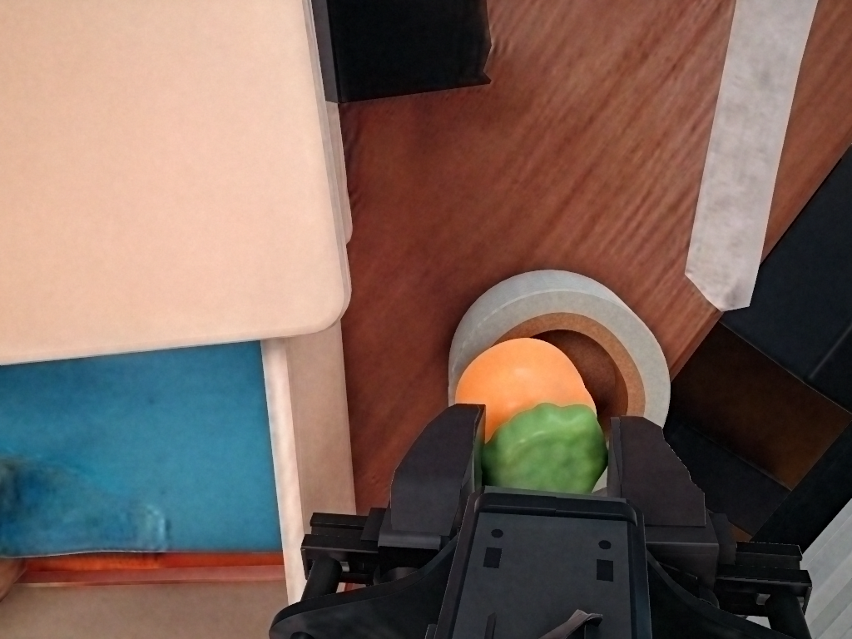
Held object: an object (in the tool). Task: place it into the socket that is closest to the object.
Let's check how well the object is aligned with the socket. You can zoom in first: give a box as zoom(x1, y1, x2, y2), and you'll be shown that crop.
zoom(350, 210, 730, 590)
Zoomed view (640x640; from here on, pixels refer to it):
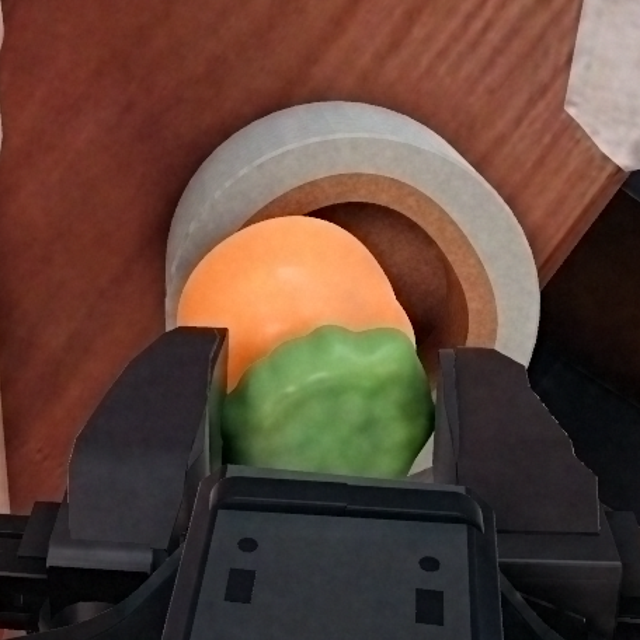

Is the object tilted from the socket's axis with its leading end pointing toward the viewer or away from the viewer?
toward

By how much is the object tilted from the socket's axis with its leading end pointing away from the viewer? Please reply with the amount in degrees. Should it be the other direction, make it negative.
-7

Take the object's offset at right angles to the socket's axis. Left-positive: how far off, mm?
10.7 mm

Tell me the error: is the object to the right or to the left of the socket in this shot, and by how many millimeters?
To the left, 10.7 millimeters

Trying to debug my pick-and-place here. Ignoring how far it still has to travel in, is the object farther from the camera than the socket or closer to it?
Closer

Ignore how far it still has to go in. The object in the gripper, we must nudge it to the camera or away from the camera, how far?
Away from the camera, 6.2 mm.

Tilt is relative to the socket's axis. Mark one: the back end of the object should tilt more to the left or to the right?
left

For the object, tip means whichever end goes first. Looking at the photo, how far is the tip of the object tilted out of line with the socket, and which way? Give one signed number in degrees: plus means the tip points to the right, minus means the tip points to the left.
-2°
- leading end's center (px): (288, 318)
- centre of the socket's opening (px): (351, 315)
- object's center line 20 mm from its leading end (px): (308, 373)
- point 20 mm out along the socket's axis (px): (368, 356)
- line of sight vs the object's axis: 28°
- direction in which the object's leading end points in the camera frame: [-0.04, -0.34, 0.94]
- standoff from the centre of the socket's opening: 8.3 mm
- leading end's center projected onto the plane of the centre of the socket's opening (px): (284, 302)
